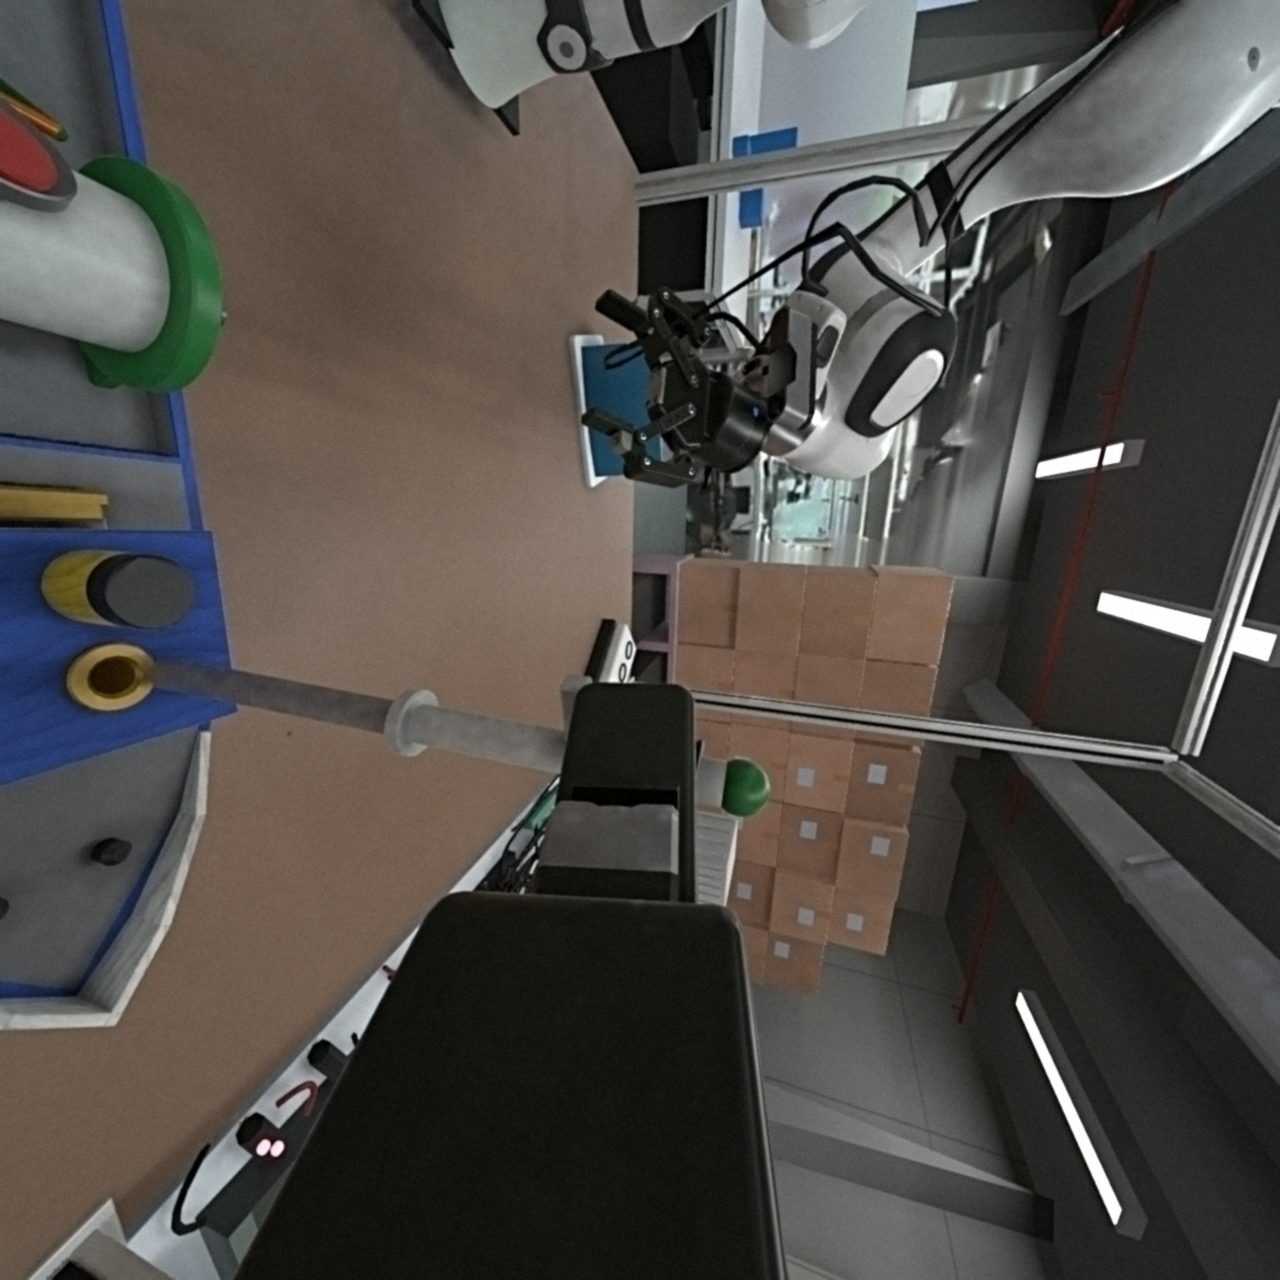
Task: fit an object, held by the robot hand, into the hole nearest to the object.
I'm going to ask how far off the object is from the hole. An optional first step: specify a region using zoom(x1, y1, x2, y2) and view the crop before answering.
zoom(70, 560, 280, 770)
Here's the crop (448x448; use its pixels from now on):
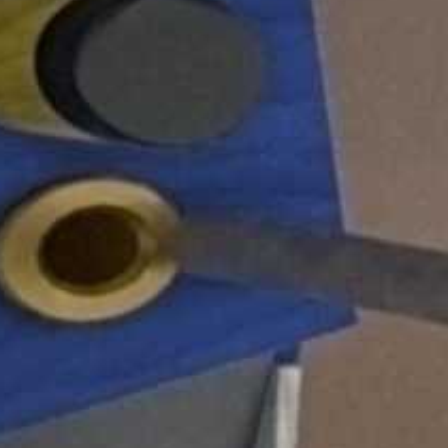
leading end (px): (194, 238)
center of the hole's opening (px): (98, 250)
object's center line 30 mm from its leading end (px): (396, 278)
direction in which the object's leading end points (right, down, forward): [-0.97, -0.14, 0.21]
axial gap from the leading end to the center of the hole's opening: 2.3 mm
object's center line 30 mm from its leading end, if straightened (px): (376, 268)
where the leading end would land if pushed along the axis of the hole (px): (181, 235)
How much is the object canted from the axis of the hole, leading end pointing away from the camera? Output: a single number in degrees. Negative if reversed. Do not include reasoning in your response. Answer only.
-5
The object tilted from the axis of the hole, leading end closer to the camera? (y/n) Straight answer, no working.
yes
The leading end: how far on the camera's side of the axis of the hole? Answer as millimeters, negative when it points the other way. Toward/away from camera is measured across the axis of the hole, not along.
-7.2
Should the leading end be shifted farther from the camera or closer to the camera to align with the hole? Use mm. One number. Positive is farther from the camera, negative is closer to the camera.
-7.2
